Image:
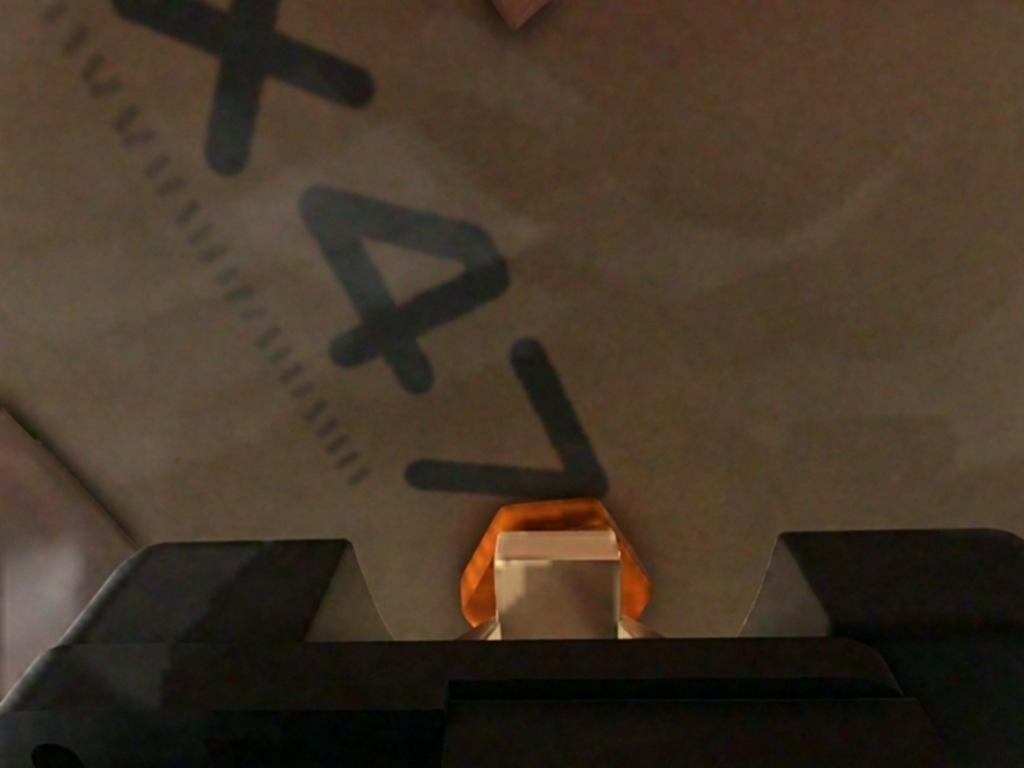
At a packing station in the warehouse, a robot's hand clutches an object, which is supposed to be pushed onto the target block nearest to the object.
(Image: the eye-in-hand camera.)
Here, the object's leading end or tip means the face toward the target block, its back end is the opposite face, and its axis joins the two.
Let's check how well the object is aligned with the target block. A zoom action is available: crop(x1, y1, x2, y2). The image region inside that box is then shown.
crop(320, 388, 700, 768)
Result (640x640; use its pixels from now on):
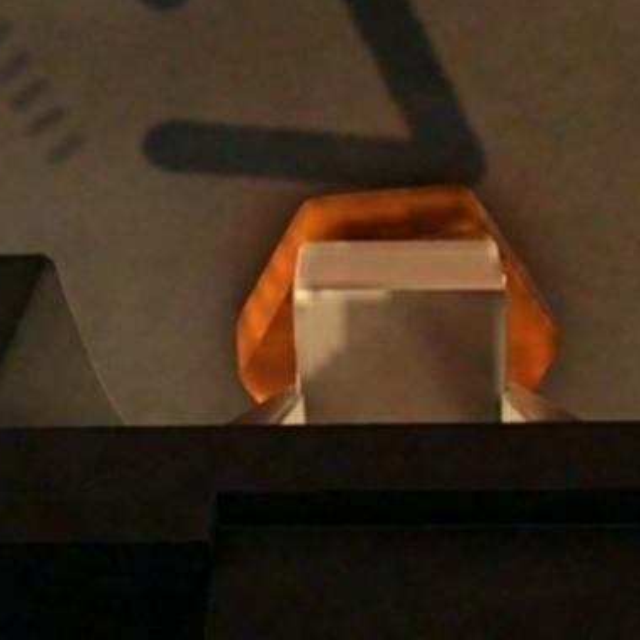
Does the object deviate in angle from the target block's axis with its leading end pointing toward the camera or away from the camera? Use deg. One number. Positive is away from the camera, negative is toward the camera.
+8.3
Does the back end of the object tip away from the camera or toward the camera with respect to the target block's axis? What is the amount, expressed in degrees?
8.3 deg toward
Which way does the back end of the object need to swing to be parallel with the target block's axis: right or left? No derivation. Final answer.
right
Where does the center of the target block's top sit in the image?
x=403, y=361
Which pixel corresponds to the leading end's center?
x=401, y=411
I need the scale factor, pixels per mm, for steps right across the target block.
6.1
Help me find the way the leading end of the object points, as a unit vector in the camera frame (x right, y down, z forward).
[0.05, -0.23, 0.97]
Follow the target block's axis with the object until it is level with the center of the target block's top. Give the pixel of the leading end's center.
x=389, y=362
